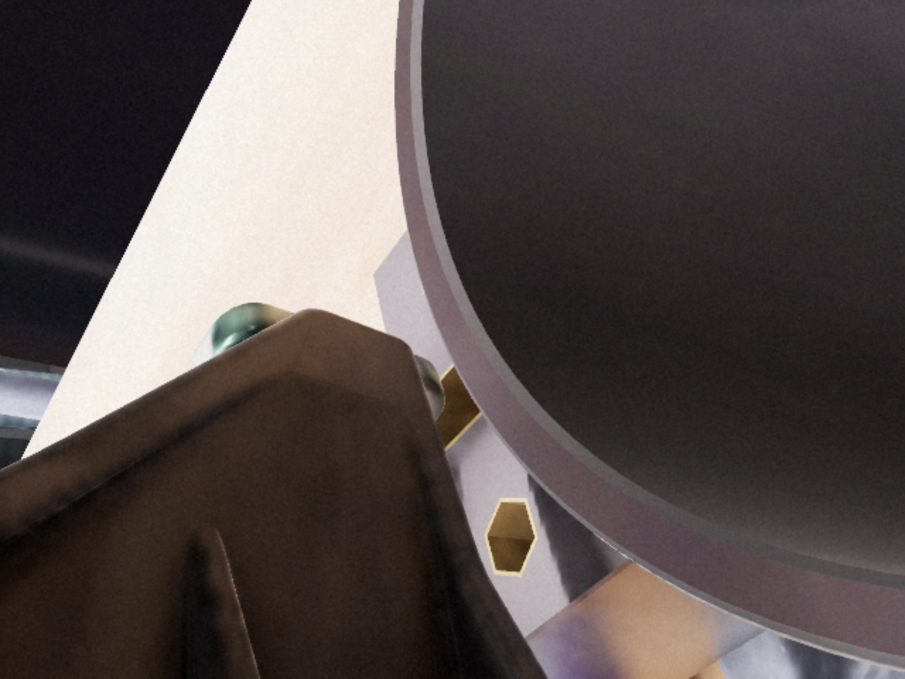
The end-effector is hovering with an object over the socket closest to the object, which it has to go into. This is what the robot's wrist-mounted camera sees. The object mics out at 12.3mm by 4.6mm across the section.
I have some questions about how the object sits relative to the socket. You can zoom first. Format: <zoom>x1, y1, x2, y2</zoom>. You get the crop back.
<zoom>80, 129, 630, 679</zoom>
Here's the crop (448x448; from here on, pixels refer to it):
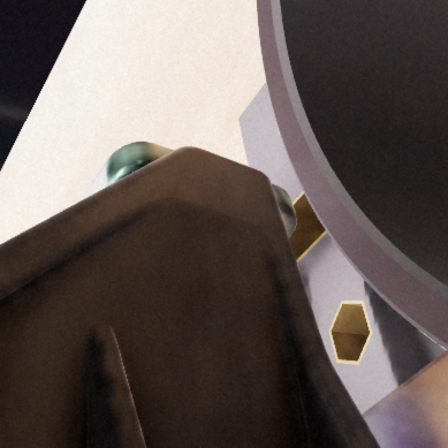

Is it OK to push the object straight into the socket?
Not yet. Tilt the object's tail end 6° down in the image, pivoting on its leading end. Roll it 9° clockwise, as seen from its tail end. Shift the object 4 mm up in the image and 3 mm away from the camera. Then slide it straight in.

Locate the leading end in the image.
[279, 235]

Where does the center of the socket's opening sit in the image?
[316, 208]

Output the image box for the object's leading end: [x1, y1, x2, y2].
[254, 195, 306, 273]

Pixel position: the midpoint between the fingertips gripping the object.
[186, 199]

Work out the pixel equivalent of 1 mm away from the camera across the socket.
4.0

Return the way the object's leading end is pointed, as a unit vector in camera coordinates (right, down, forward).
[0.78, 0.28, 0.55]

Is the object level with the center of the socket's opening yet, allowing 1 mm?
no

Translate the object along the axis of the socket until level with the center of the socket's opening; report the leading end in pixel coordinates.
[322, 242]

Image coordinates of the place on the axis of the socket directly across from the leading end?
[274, 200]

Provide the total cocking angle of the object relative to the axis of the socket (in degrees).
6°
